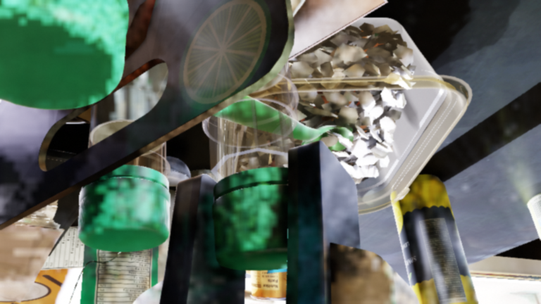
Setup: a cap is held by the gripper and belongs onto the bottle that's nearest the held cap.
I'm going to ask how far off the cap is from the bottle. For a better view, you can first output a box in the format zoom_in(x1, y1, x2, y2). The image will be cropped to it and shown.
zoom_in(170, 80, 380, 290)
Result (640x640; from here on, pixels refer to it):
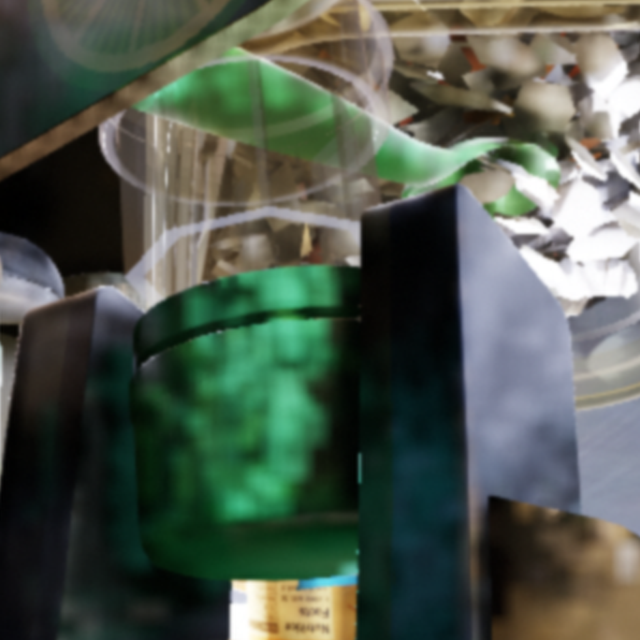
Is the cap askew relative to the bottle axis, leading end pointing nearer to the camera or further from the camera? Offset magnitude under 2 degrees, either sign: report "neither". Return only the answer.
nearer
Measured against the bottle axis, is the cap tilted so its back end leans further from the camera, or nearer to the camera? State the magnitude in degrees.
5 degrees further
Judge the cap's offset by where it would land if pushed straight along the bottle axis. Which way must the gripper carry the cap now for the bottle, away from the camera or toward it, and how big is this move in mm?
Toward the camera, 1.7 mm.
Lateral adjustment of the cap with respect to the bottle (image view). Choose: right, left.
Left
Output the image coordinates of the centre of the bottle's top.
[257, 272]
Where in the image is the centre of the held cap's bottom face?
[293, 325]
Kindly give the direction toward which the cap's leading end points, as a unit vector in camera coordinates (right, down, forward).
[-0.08, -0.91, 0.40]
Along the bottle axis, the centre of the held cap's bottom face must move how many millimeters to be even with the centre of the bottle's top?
4.0 mm
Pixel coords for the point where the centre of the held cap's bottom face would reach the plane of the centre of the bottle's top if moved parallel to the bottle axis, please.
[289, 279]
